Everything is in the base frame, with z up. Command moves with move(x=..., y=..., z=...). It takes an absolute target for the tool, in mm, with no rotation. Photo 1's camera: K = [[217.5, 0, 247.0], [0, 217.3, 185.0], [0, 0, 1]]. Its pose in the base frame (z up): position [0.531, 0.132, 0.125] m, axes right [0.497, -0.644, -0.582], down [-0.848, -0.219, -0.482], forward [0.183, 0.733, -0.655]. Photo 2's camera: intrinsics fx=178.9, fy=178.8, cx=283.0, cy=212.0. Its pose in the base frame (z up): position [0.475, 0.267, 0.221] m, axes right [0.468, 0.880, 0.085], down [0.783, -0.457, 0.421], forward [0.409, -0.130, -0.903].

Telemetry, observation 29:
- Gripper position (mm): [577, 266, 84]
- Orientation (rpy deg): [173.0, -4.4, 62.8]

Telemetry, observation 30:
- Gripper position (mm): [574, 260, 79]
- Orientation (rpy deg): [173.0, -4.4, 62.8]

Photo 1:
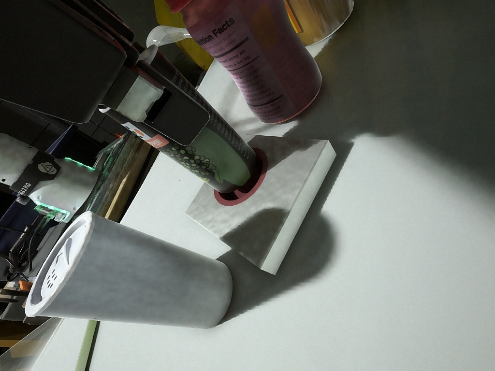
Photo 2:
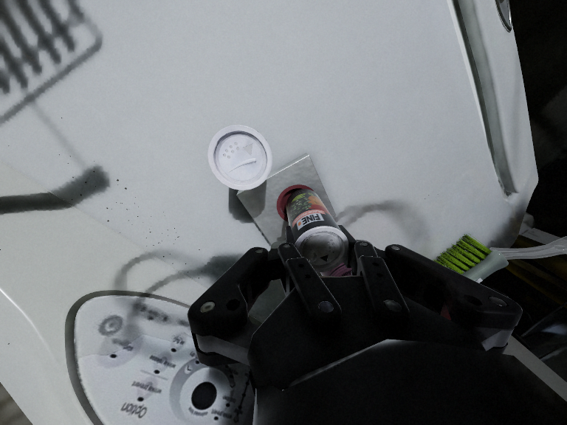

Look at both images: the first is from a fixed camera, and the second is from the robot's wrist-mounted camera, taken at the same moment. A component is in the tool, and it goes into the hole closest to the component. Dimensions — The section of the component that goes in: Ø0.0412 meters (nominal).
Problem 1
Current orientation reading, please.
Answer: [173.0, -4.4, 62.8]

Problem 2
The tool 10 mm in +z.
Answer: move(x=574, y=260, z=89)

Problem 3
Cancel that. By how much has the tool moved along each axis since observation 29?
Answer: [-3, -6, -5]
